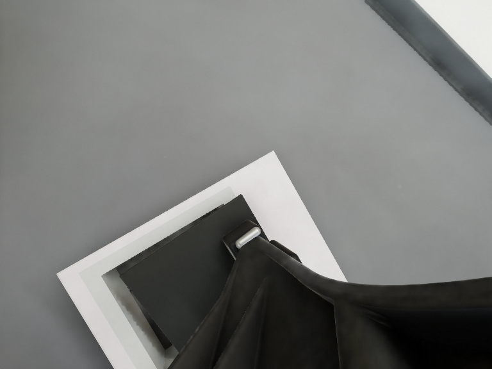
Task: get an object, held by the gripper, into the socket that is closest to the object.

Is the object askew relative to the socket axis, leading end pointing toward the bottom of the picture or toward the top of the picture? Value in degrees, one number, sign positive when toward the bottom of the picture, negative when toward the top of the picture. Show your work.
Leading end at (213, 277)
10 mm back along its center line: (218, 285)
If it were straight, that would be at (216, 281)
The difference has a component of 3.7 px toward the bottom of the picture
At about 2.06 px/mm, that's 3.7 / 2.06 = 1.8 mm
Its tail end leans asin(1.8 / 10) = 10° that way, so its leading end points toward the top of the picture
Answer: -10
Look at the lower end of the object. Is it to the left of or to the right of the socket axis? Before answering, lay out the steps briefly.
Leading end at (213, 277), socket at (194, 286)
Gap along the axis ≈ 7.6 mm
Pushed straight in, it lands at (212, 274)
Its miss has a component of 17.5 px right
Scale that way ≈ 1.84 px/mm
Offset = 17.5 / 1.84 = 9.5 mm
Answer: Right
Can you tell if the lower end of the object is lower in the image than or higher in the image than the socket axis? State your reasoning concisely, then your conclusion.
Leading end at (213, 277), socket at (194, 286)
Gap along the axis ≈ 7.6 mm
Pushed straight in, it lands at (212, 274)
Its miss has a component of 11.8 px toward the top of the picture
Scale that way ≈ 1.86 px/mm
Offset = 11.8 / 1.86 = 6.3 mm
Answer: Higher
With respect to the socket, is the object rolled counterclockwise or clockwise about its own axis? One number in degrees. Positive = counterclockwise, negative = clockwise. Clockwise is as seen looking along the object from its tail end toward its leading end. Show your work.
Across its leading end, its midline runs from (154, 320) to (267, 238)
Matched to the socket, that would run from (152, 317) to (268, 241)
So it's rolled about 3° counterclockwise
Answer: 3
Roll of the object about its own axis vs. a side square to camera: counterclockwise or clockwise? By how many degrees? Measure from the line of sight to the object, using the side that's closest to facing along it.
4° counterclockwise
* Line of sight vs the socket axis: 14°
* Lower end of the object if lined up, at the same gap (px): (195, 290)
